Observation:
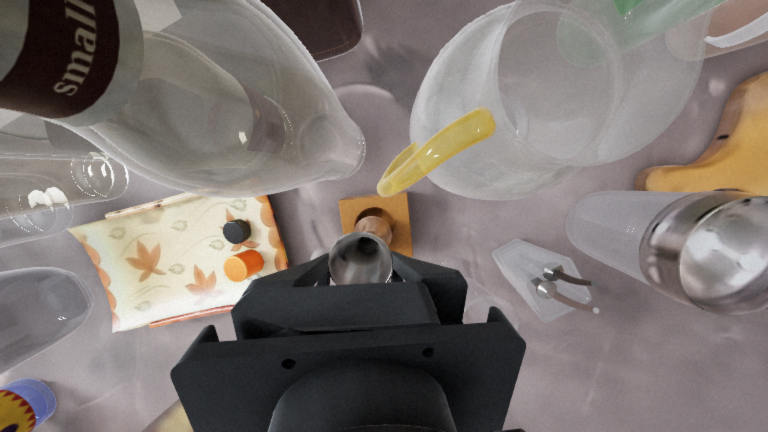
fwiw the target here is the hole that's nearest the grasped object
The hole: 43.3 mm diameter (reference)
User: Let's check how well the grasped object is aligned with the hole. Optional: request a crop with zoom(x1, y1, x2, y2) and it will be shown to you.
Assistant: zoom(320, 190, 430, 300)
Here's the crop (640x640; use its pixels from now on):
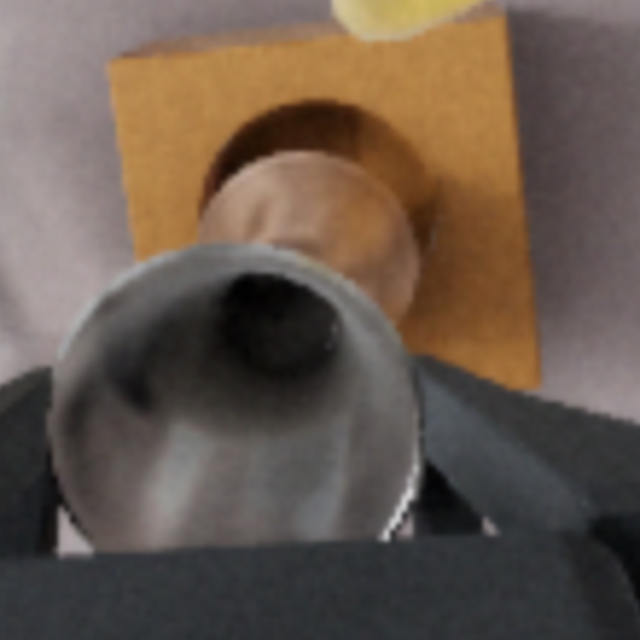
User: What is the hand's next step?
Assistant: Swing the grasped object's back end 2° down in the image, pivoting on its leading end. Shift the grasped object 5.5 mm up in the image. Then slide it straight in.
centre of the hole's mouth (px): (318, 218)
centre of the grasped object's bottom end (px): (305, 261)
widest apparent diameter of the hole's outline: 240 px
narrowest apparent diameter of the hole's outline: 231 px
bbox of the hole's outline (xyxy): [199, 100, 437, 333]
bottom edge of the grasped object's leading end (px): (306, 369)
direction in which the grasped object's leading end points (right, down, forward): [0.04, -0.14, 0.99]
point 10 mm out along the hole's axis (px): (313, 231)
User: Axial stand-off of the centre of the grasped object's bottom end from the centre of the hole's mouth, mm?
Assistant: Can't tell exactly from nearly end-on: roughly 7 to 33 mm. A side view would help.
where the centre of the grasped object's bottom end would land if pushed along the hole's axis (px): (311, 247)
